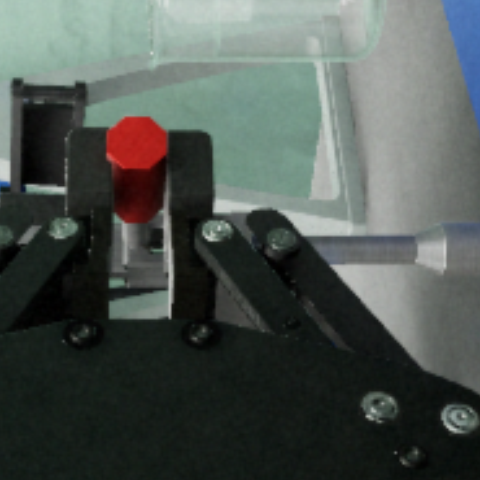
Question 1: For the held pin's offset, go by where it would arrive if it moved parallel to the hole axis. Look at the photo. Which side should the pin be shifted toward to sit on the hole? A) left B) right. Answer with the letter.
B

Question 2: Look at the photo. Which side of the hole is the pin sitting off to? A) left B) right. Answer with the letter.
A

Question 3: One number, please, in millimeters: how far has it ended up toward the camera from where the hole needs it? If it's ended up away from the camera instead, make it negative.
+1.9 mm

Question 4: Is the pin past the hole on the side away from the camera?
No

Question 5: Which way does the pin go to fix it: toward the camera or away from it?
Away from the camera, 1.9 mm.
